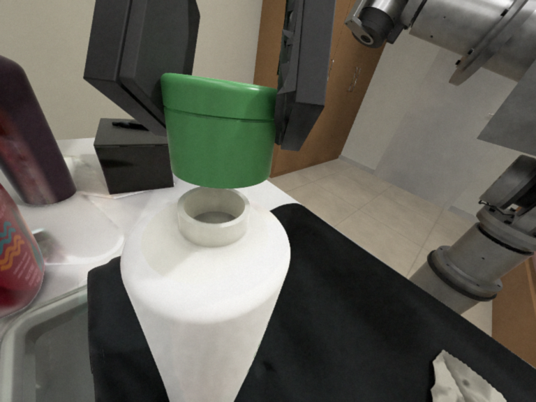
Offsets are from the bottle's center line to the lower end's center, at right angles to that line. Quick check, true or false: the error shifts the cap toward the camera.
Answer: False

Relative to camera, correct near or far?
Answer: Near

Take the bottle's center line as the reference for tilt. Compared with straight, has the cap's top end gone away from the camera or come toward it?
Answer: Away

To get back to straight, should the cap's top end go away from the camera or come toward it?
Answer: Toward

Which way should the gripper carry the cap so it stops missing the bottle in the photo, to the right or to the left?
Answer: It should carry it to the left.

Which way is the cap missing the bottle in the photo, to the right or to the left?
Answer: It's missing it to the right.

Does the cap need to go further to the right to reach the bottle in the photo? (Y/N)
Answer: N

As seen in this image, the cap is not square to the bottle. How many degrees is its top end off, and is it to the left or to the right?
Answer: 1.9 degrees, to the left
